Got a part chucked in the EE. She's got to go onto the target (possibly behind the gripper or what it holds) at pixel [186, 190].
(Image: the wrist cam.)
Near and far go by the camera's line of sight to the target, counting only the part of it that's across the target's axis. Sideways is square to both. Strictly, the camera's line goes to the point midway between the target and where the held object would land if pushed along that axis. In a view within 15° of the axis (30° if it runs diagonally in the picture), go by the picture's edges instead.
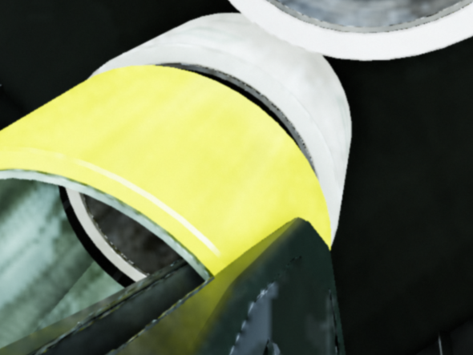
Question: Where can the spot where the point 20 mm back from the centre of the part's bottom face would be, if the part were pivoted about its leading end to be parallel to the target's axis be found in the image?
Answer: (139, 257)

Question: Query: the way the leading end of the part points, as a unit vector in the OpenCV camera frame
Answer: [0.36, -0.40, 0.85]

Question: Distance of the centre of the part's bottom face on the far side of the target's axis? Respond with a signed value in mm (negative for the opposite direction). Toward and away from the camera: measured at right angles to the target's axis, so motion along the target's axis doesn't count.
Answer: 1

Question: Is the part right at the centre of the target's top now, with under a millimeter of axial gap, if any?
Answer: No

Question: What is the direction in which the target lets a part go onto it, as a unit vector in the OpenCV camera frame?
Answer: [0.32, -0.34, 0.88]

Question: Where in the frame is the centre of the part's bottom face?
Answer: (171, 214)

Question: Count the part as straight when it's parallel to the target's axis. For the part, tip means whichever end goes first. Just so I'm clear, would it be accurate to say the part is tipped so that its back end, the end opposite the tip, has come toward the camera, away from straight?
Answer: No

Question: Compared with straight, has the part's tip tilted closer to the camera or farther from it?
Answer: Closer to the camera.

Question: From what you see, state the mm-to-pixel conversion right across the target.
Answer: 3.3

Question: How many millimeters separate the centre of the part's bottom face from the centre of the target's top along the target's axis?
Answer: 13 mm

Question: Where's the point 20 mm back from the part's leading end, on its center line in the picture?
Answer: (137, 261)

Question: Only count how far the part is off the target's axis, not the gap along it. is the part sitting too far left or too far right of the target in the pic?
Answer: too far right

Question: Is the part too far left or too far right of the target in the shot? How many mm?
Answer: Right, 1 mm

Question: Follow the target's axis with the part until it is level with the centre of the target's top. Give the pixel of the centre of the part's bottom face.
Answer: (187, 192)

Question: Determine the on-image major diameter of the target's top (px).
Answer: 299

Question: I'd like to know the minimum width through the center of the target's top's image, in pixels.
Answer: 245

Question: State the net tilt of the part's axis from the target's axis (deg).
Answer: 4
